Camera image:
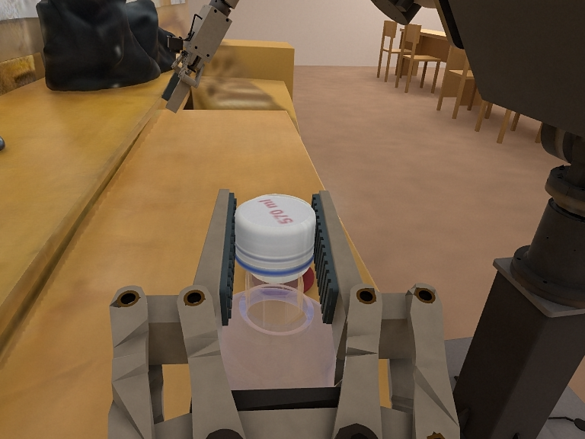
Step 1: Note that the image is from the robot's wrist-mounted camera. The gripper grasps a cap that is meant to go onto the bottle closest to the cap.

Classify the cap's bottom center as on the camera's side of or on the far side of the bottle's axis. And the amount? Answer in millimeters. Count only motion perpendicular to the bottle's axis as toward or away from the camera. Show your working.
Bottom at (274, 254), bottle at (273, 278)
Gap along the axis ≈ 16.6 mm
Pushed straight on, it lands at (274, 285)
Its miss has a component of 6.9 px towards the camera
Scale that way ≈ 1.39 px/mm
Offset = 6.9 / 1.39 = 5.0 mm
Answer: camera's side, 5.0 mm
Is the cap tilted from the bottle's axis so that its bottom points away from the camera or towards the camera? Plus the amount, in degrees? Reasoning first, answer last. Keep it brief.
Bottom at (274, 254)
20 mm back along its center line: (275, 212)
If it were straight, that would be at (274, 213)
The difference has a component of 1.1 px away from the camera
At about 1.19 px/mm, that's 1.1 / 1.19 = 0.9 mm
Its top leans asin(0.9 / 20) = 3° that way, so its bottom points towards the camera
Answer: towards, 3°
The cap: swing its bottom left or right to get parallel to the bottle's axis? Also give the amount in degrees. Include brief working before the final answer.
Bottom at (274, 254)
20 mm back along its center line: (275, 212)
If it were straight, that would be at (274, 213)
The difference has a component of 0.6 px right
At about 2.47 px/mm, that's 0.6 / 2.47 = 0.2 mm
Its top leans asin(0.2 / 20) = 1° that way, so its bottom points left
Answer: right, 1°
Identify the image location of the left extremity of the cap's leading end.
(234, 253)
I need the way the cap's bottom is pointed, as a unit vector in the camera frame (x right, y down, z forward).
[-0.04, 0.89, 0.45]
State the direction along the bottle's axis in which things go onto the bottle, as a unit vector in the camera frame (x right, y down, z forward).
[-0.03, 0.87, 0.49]
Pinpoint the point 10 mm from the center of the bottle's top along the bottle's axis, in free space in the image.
(274, 260)
